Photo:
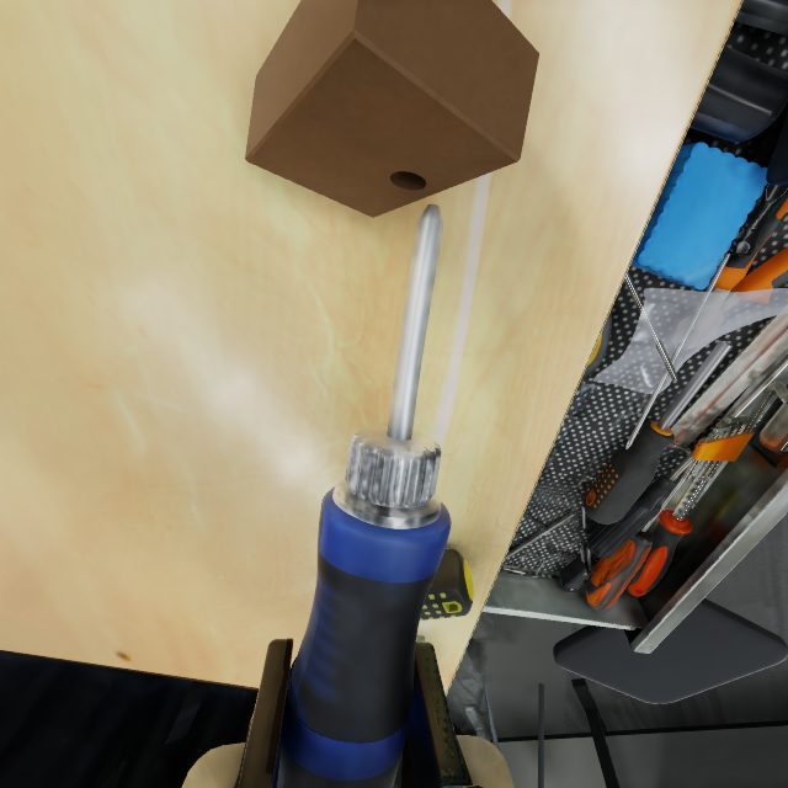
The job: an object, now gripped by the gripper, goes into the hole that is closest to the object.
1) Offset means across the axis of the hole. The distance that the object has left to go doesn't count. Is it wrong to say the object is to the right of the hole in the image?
No
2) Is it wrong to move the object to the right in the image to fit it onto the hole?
Yes
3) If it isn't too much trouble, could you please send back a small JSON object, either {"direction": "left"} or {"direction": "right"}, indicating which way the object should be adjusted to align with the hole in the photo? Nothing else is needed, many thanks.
{"direction": "left"}
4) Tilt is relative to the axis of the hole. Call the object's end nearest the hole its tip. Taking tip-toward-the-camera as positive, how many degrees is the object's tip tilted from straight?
4 degrees
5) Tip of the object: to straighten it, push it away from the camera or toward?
Away
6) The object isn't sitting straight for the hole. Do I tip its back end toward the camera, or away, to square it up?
Toward
